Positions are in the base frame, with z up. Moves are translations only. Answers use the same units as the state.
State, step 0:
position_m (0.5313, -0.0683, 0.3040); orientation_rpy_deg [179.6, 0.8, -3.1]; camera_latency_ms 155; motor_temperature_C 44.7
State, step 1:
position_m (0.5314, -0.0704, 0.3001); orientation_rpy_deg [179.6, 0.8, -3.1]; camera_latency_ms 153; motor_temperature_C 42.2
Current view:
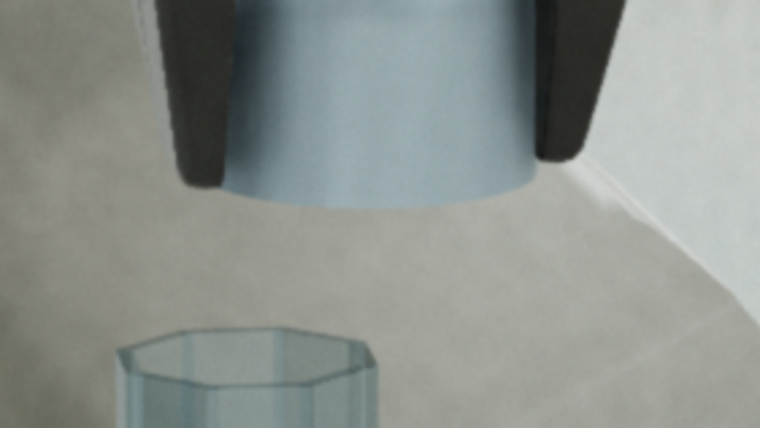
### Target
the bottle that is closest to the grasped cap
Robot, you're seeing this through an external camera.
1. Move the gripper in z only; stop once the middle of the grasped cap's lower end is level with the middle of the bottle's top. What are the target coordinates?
(0.5314, -0.0704, 0.2849)

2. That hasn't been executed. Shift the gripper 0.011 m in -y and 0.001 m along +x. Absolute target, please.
(0.5324, -0.0814, 0.3001)
